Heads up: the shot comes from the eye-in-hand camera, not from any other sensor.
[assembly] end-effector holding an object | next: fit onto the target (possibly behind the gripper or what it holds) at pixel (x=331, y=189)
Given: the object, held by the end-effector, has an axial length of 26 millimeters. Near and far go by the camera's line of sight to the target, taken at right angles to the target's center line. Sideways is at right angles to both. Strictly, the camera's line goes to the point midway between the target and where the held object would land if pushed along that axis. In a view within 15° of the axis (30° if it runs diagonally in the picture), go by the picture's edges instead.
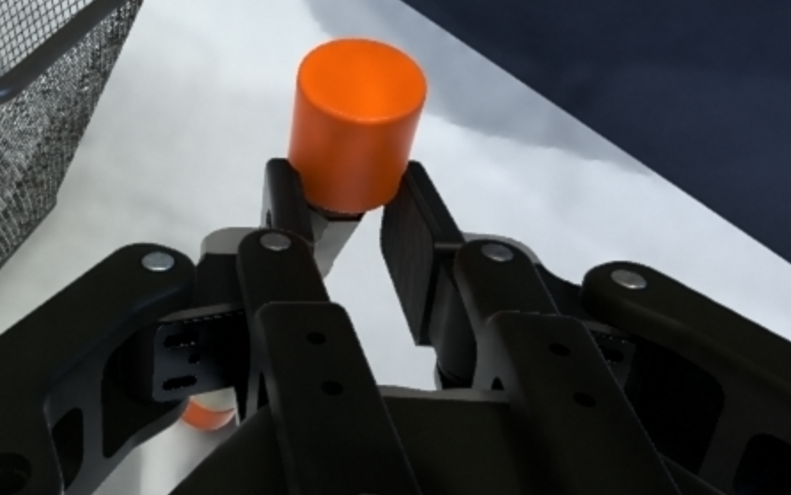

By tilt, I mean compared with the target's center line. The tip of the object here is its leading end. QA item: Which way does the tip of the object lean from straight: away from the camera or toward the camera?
The tip leans 9° away from the camera.
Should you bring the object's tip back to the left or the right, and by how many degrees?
The left, 13°
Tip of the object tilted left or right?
Right
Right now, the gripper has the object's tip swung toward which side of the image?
Right
